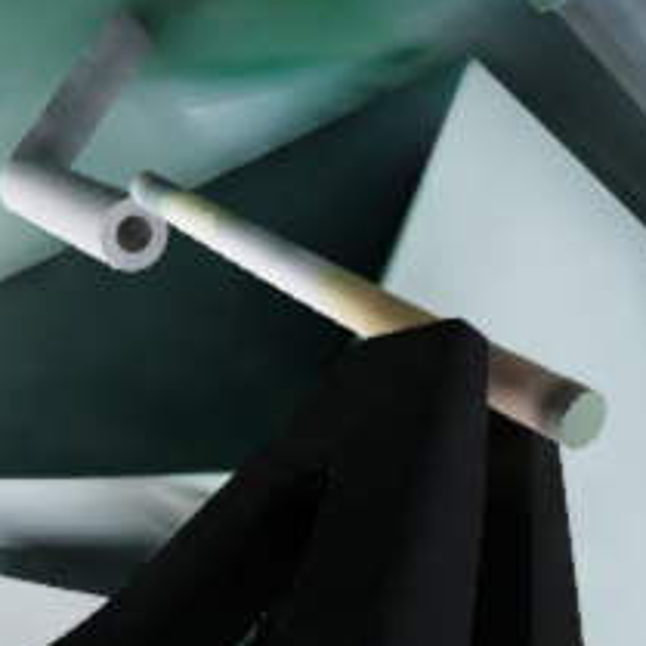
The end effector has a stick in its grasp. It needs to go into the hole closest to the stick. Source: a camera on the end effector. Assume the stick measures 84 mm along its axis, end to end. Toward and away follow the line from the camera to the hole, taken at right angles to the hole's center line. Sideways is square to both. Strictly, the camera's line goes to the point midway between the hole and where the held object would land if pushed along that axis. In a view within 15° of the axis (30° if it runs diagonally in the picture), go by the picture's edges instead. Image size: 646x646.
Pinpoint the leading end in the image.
(145, 187)
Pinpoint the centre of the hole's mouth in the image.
(133, 234)
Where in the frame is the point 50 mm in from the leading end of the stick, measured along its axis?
(339, 294)
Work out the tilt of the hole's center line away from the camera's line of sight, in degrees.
27°
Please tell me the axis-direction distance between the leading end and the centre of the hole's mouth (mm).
3.4 mm
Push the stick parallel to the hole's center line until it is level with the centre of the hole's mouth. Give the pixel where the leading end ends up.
(135, 183)
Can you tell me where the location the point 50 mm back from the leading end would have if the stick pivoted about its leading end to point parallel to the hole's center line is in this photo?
(361, 261)
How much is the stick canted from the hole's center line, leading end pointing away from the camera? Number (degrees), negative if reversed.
1
